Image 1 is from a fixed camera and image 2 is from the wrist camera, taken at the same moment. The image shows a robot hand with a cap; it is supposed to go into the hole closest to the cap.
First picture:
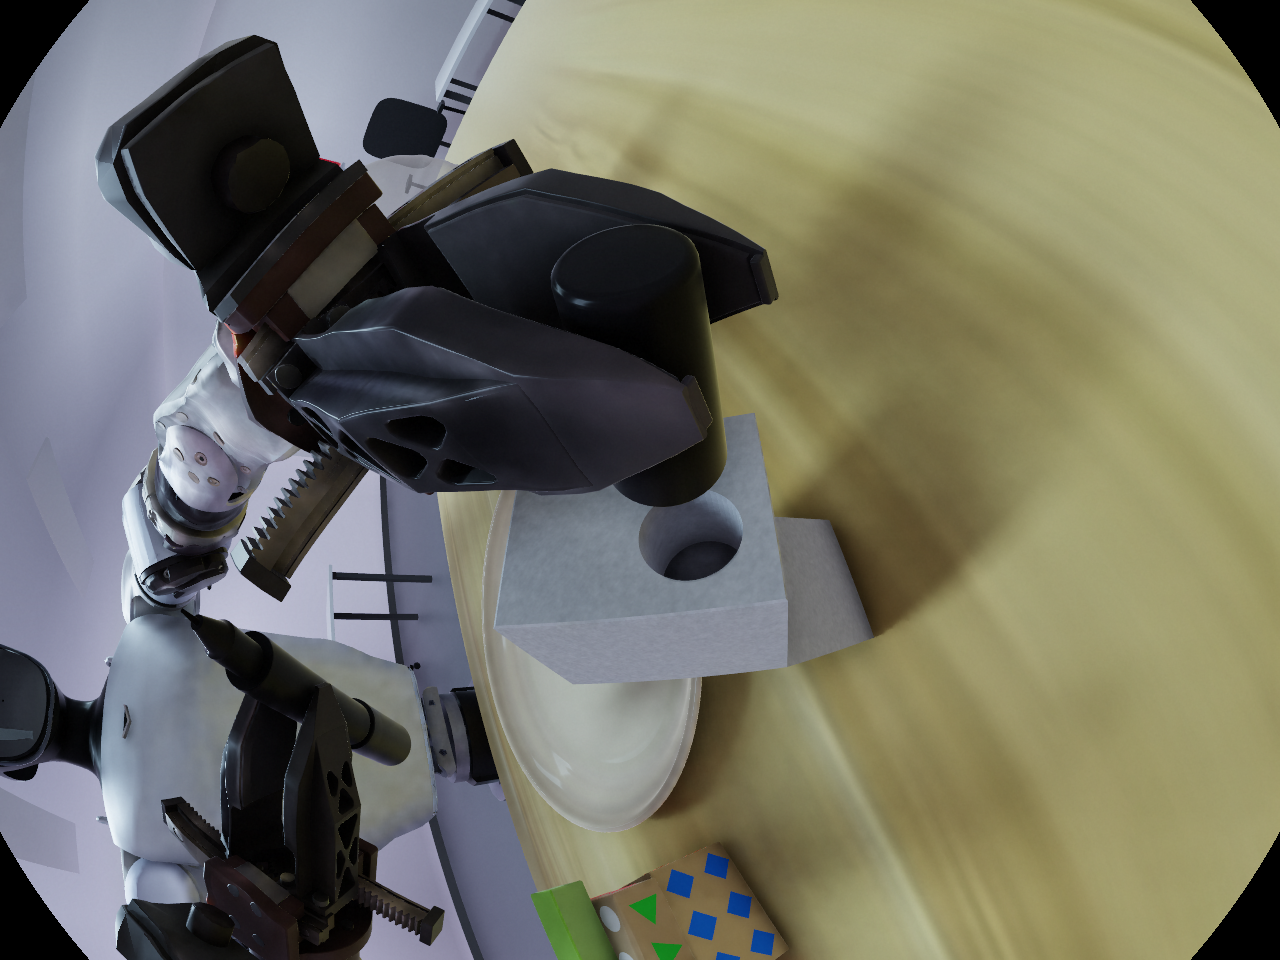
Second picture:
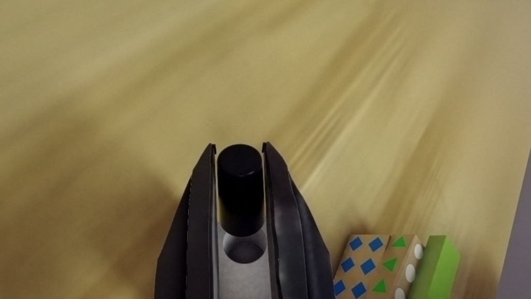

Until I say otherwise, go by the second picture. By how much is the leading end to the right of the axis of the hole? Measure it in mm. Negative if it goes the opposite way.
-0.3
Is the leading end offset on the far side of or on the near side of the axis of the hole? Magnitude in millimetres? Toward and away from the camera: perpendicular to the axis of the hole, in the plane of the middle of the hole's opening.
far side, 0.2 mm
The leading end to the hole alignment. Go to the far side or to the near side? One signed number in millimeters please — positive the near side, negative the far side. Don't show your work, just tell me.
0.2
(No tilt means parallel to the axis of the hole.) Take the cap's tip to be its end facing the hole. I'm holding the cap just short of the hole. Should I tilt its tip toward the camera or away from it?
Away from the camera.
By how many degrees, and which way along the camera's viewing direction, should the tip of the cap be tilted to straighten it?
6° away from the camera
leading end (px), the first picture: (666, 455)
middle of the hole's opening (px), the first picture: (689, 532)
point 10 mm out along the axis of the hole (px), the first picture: (678, 498)
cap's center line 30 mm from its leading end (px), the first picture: (622, 261)
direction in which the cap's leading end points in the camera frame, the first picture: [0.17, 0.55, 0.82]
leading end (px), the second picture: (242, 217)
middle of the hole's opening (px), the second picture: (244, 242)
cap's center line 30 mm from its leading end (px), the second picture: (239, 159)
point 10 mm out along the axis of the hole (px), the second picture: (244, 230)
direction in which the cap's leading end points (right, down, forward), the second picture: [-0.02, 0.71, 0.70]
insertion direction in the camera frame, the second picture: [-0.01, 0.63, 0.78]
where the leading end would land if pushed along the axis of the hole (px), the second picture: (244, 242)
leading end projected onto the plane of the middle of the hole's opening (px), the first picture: (692, 531)
